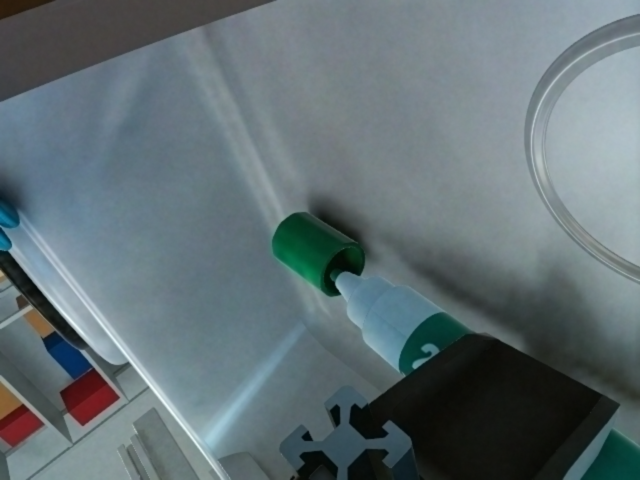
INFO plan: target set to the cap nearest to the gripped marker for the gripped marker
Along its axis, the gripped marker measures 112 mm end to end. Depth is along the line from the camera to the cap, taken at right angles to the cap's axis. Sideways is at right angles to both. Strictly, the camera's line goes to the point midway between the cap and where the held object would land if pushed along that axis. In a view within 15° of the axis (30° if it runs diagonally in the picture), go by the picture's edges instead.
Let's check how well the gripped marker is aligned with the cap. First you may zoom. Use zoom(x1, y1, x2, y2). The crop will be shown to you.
zoom(250, 190, 430, 370)
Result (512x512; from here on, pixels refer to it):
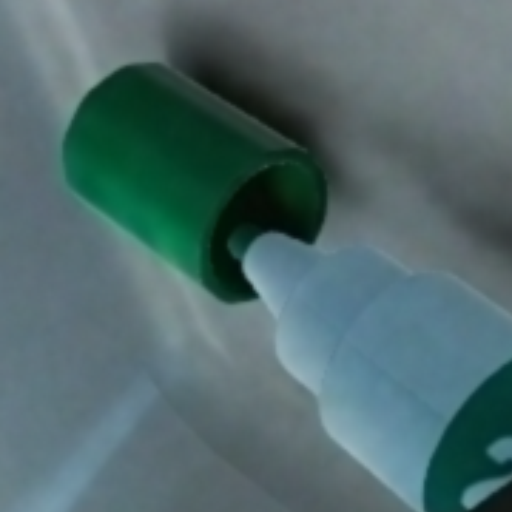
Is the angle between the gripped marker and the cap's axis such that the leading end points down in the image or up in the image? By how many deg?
Up, 3°
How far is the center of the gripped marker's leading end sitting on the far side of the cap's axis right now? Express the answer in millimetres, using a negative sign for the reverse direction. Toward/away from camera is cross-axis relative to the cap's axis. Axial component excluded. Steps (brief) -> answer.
Leading end at (239, 236), cap at (267, 228)
Gap along the axis ≈ 0.8 mm
Pushed straight in, it lands at (234, 233)
Its miss has a component of 24.5 px toward the camera
Scale that way ≈ 6.37 px/mm
Offset = 24.5 / 6.37 = 3.8 mm
Answer: -3.8
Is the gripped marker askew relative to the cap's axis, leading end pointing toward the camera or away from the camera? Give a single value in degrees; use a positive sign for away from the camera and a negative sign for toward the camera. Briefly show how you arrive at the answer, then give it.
Leading end at (239, 236)
30 mm back along its center line: (462, 410)
If it were straight, that would be at (475, 398)
The difference has a component of 3.9 px toward the camera
At about 5.83 px/mm, that's 3.9 / 5.83 = 0.7 mm
Its back end leans asin(0.7 / 30) = 1° that way, so its leading end points away from the camera
Answer: 1
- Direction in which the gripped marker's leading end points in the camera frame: [-0.59, -0.43, 0.68]
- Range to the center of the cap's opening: 14.3 cm
